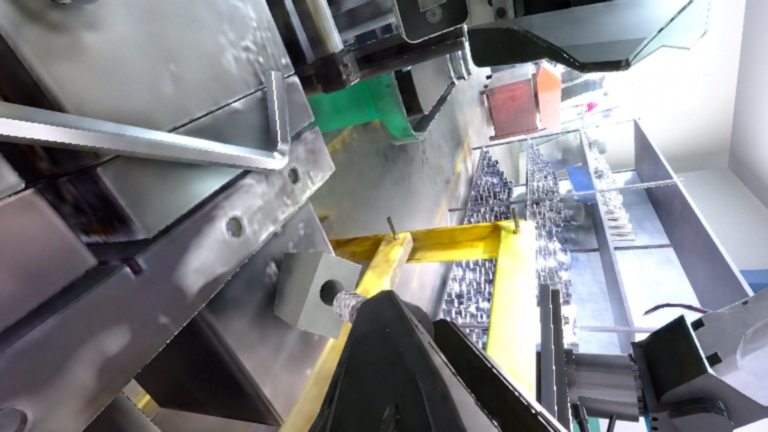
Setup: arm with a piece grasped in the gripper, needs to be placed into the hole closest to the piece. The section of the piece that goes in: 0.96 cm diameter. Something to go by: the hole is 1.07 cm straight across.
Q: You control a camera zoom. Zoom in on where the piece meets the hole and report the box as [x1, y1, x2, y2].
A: [290, 250, 390, 350]
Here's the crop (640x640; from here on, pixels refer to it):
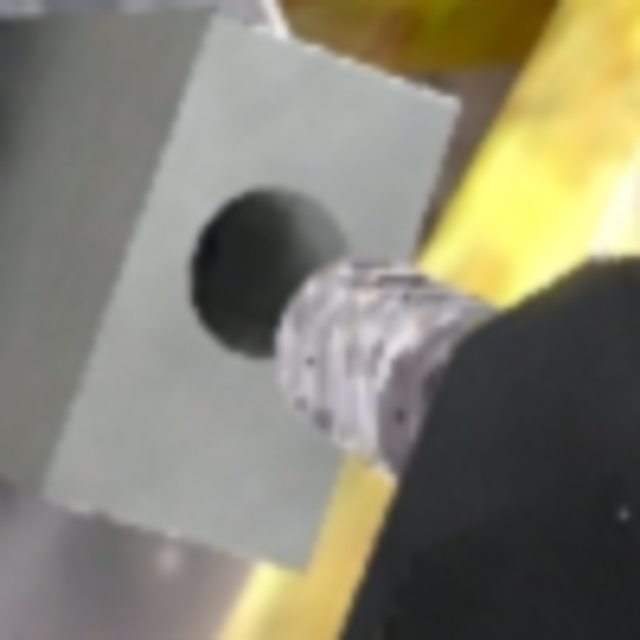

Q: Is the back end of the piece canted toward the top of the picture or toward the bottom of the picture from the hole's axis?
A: Down

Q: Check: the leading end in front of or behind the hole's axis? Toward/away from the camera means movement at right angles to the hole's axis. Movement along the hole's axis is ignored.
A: In front

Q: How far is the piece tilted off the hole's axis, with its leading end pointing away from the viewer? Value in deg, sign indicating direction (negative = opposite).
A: +2.0

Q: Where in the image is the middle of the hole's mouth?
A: [270, 272]

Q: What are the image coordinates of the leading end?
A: [356, 344]

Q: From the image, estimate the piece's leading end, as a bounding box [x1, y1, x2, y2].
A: [270, 254, 439, 433]

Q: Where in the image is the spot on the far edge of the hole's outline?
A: [347, 293]

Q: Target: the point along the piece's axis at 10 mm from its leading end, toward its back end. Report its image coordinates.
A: [419, 378]

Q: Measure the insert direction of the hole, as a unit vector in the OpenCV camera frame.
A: [-0.46, 0.10, 0.88]

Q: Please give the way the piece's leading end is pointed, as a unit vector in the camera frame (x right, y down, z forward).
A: [-0.41, 0.04, 0.91]

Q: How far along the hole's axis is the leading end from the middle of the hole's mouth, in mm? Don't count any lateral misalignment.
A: 22.4 mm

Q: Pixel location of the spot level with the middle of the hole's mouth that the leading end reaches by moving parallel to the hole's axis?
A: [222, 304]

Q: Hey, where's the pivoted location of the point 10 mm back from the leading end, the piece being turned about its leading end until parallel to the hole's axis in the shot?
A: [430, 366]

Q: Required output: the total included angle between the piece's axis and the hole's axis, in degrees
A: 4.7 degrees
